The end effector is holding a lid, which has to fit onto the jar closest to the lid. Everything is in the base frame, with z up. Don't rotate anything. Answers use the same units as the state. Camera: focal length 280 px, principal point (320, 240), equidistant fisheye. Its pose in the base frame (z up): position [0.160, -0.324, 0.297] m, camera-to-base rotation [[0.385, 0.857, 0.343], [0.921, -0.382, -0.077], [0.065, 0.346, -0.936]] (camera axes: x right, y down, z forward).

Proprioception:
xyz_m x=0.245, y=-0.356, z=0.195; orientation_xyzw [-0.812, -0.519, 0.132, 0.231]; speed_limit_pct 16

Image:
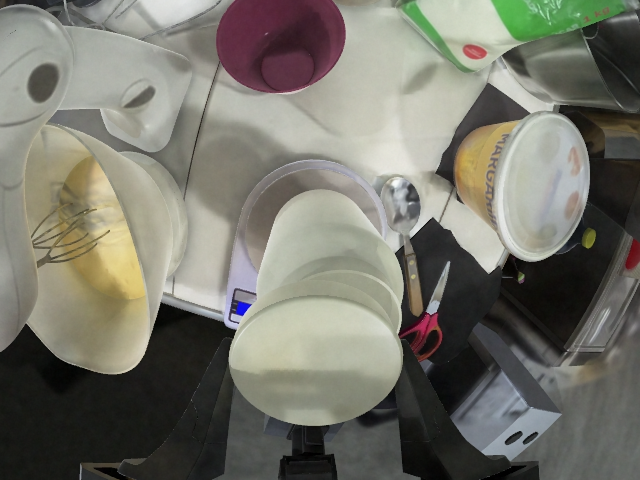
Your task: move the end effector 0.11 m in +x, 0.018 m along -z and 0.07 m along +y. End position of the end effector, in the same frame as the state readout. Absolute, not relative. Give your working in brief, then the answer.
Now at x=0.245, y=-0.356, z=0.195
Move by x=0.110, y=0.070, z=-0.018
x: 0.245 + 0.110 = 0.355
y: -0.356 + 0.070 = -0.286
z: 0.195 - 0.018 = 0.177
=> x=0.355, y=-0.286, z=0.177
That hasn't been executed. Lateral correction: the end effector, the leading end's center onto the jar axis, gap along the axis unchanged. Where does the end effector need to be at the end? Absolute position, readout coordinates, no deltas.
x=0.250, y=-0.344, z=0.195
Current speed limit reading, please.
16%
